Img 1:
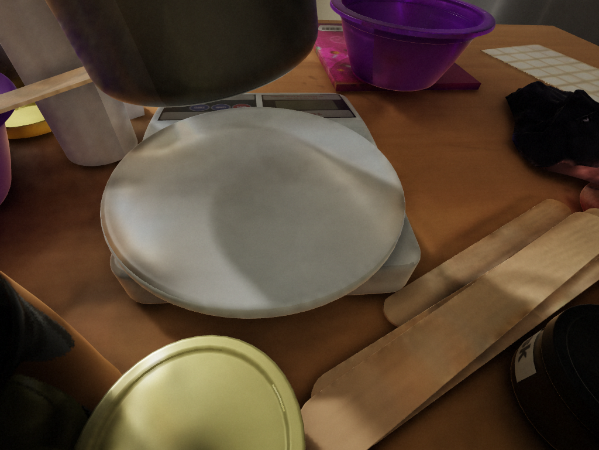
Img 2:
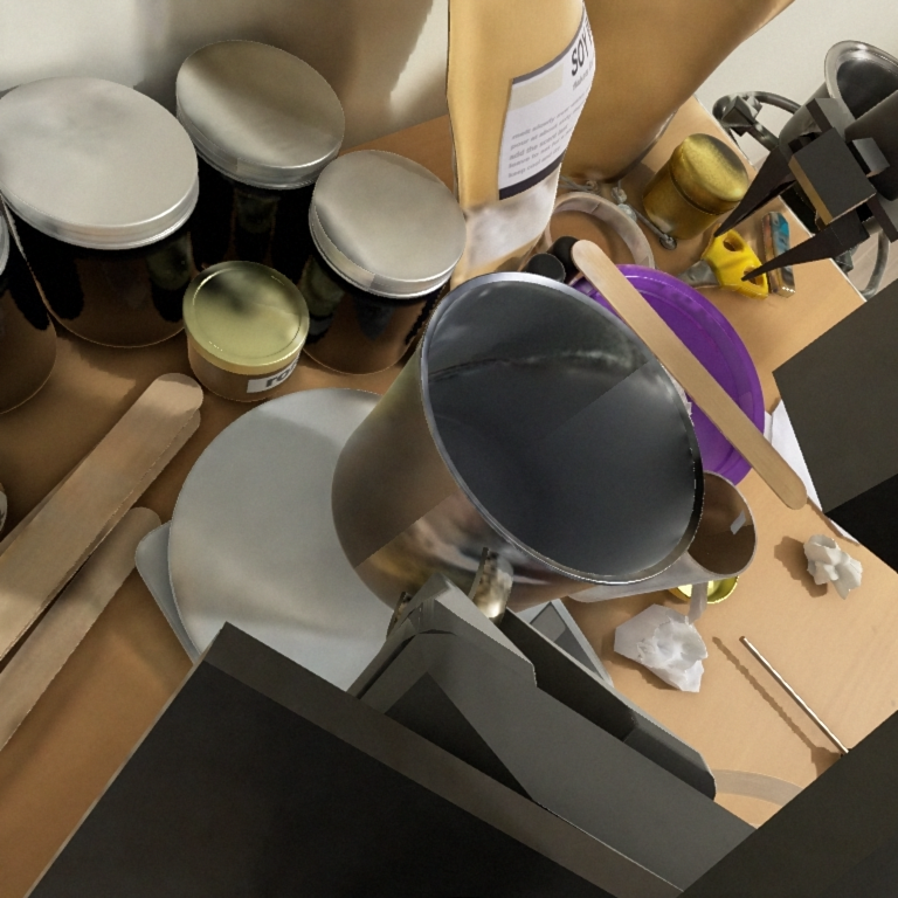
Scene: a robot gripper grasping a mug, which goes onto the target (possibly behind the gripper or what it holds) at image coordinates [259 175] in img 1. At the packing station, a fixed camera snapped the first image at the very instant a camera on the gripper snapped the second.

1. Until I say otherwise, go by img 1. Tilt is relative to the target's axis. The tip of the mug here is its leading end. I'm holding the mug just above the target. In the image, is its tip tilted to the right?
Yes
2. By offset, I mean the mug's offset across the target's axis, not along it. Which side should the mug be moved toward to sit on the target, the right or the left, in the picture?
right
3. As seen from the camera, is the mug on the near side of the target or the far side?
far
